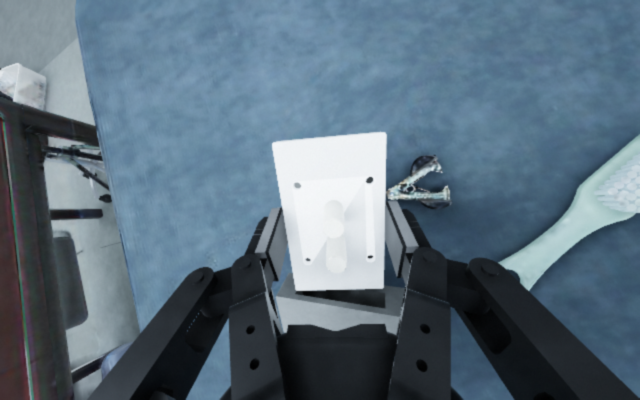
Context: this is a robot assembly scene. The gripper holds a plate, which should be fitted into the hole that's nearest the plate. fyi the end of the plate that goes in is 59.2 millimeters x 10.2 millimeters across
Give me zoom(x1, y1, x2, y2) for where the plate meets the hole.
zoom(230, 100, 510, 380)
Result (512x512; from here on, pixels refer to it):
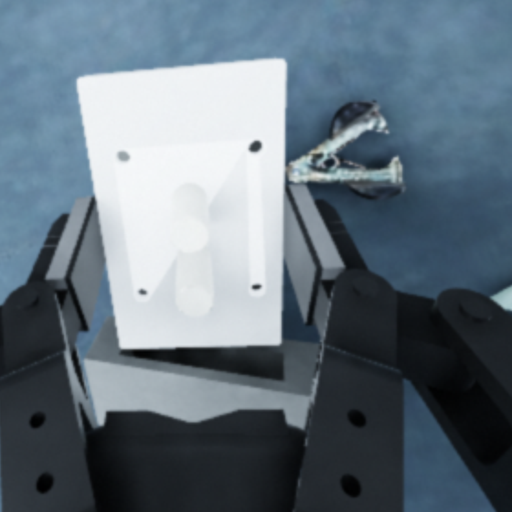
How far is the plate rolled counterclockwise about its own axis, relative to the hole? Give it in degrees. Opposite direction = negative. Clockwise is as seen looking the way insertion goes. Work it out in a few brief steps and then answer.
Across its leading end, its midline runs from [122, 339] to [278, 335]
Matched to the hole, that would run from [126, 328] to [280, 347]
So it's rolled about 12° counterclockwise
=> 12
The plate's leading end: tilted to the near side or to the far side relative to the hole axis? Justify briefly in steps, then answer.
Leading end at [198, 337]
50 mm back along its center line: [190, 218]
If it were straight, that would be at [191, 222]
The difference has a component of 4.5 px to the far side
At about 1.47 px/mm, that's 4.5 / 1.47 = 3.1 mm
Its tail end leans asin(3.1 / 50) = 4° that way, so its leading end points to the near side
=> Near side
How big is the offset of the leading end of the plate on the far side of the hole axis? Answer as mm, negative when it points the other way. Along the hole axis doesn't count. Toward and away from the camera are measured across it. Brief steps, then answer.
Leading end at [198, 337], hole at [199, 354]
Gap along the axis ≈ 4.3 mm
Pushed straight in, it lands at [199, 346]
Its miss has a component of 8.0 px to the far side
Scale that way ≈ 2.13 px/mm
Offset = 8.0 / 2.13 = 3.8 mm
=> 3.8
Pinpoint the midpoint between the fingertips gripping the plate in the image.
[189, 216]
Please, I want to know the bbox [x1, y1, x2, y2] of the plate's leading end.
[120, 325, 281, 349]
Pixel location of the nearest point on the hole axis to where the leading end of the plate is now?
[199, 345]
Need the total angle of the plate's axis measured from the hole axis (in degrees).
4 degrees
